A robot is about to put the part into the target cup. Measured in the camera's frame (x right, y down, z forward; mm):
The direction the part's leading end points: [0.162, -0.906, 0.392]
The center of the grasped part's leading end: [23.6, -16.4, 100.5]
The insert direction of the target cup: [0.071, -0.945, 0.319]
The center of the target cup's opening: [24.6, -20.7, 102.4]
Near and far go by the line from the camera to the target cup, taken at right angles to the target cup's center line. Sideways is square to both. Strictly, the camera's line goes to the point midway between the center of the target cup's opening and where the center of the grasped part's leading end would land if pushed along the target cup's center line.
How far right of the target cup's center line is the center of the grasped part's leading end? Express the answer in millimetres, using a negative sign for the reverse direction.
0
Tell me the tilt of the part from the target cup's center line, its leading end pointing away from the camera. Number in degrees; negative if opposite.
+6
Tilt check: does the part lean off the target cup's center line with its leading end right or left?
right
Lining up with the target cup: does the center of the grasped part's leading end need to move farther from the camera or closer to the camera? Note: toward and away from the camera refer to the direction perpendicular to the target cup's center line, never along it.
farther
